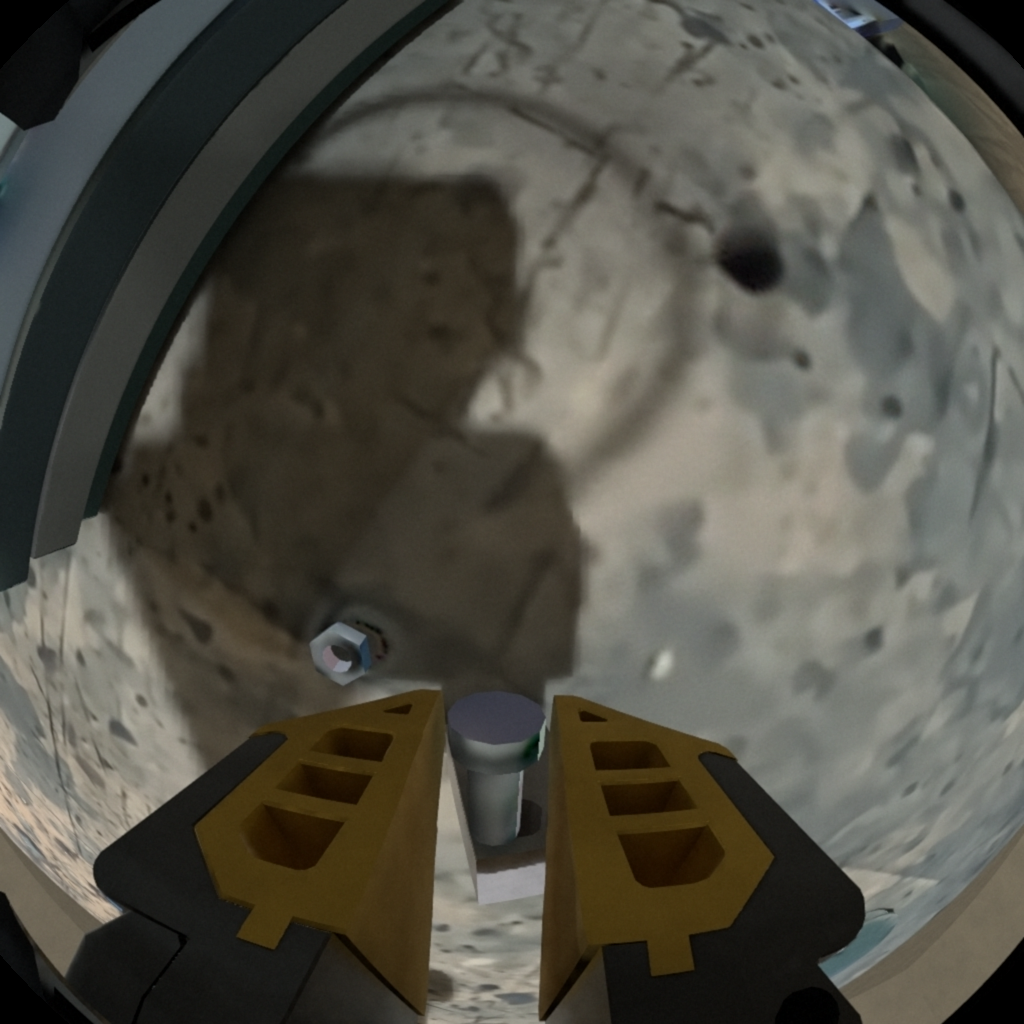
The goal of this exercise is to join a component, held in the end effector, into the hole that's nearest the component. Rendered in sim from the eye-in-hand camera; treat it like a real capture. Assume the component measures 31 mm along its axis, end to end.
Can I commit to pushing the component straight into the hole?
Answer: Not yet. Swing the component's rear end 2° toward the camera, pivoting on its leading end. Shift the component 0.0053 m right and 0.0052 m away from the camera. Then slide it straight in.

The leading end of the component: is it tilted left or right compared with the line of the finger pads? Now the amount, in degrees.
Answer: 0°
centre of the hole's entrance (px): (518, 817)
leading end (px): (493, 827)
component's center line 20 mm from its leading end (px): (495, 760)
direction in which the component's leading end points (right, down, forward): [-0.04, 0.99, 0.16]
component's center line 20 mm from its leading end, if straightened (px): (493, 763)
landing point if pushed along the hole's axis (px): (493, 833)
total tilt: 3°
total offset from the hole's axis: 0.0075 m
